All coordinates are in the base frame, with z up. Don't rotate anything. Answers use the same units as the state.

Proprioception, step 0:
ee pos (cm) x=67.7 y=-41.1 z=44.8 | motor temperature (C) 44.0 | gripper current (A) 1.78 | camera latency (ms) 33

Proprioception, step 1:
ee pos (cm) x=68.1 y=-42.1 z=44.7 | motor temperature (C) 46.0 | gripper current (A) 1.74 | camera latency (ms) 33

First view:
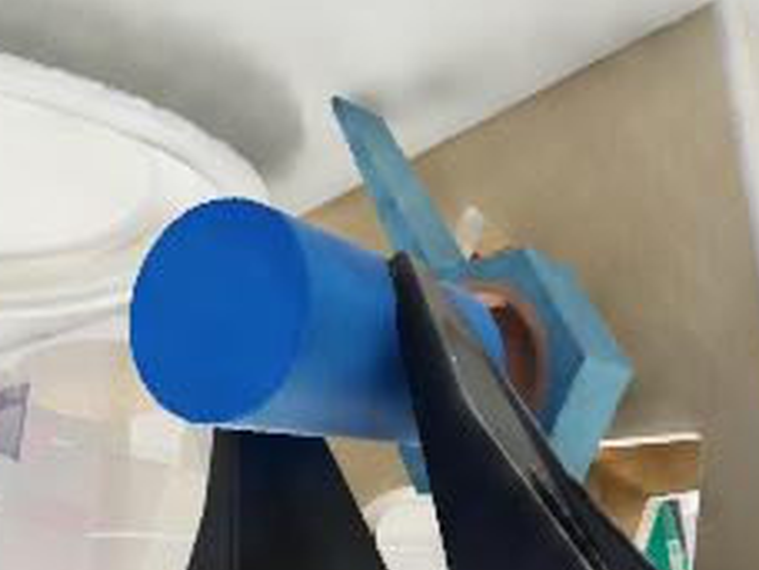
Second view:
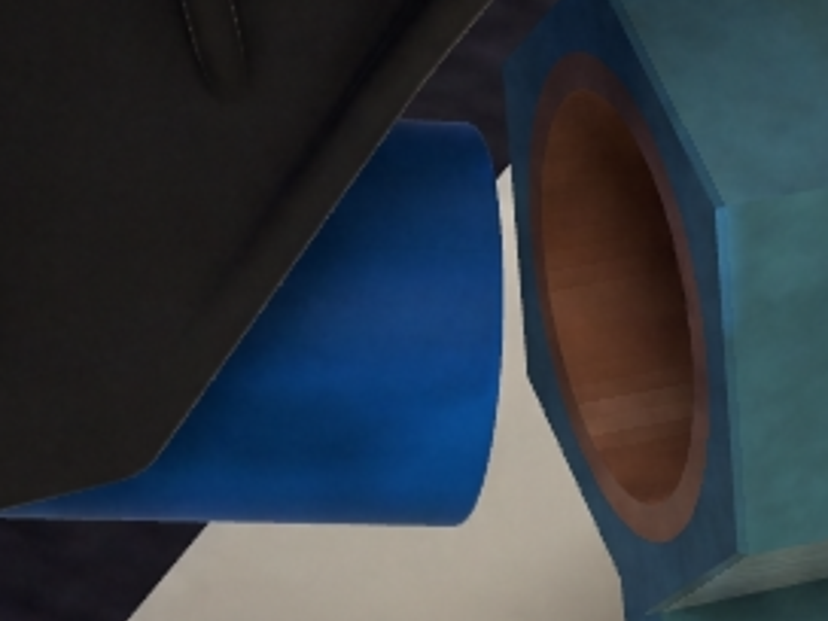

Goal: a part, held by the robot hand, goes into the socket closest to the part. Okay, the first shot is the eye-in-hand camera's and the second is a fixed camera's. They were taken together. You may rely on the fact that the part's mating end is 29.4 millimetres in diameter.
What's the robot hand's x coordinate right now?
68.1 cm
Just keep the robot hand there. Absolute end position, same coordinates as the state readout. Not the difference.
x=68.1 y=-42.1 z=44.7
